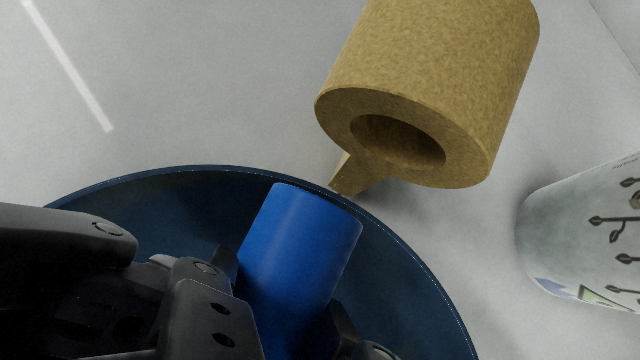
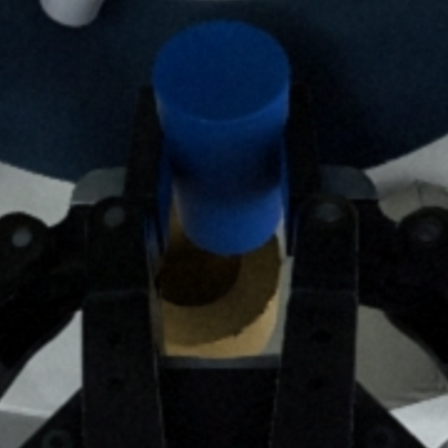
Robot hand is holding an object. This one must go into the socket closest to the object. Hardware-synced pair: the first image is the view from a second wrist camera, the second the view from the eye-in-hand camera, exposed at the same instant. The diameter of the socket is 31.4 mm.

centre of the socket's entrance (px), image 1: (396, 144)
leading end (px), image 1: (318, 205)
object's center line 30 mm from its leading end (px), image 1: (272, 299)
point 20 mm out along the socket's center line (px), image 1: (371, 200)
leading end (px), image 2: (229, 209)
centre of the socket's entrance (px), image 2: (191, 260)
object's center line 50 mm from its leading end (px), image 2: (222, 98)
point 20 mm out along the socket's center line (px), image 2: (186, 235)
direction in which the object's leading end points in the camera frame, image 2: [0.01, 0.68, 0.73]
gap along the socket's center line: 27.7 mm
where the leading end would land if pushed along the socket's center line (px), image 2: (232, 246)
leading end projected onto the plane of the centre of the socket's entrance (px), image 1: (355, 128)
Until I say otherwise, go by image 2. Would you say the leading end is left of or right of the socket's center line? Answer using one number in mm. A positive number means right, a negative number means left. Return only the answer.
13.4
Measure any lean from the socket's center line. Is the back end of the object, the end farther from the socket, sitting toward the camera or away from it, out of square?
Away from it
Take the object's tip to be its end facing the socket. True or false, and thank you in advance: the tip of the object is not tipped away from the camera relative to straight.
True
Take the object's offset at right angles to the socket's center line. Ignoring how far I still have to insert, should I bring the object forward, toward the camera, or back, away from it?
I should bring it forward.
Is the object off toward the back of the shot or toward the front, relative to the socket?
Toward the back
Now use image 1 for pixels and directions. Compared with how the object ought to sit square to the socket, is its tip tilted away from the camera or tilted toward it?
Toward it
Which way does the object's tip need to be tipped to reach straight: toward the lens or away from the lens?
Away from the lens, by 4°.
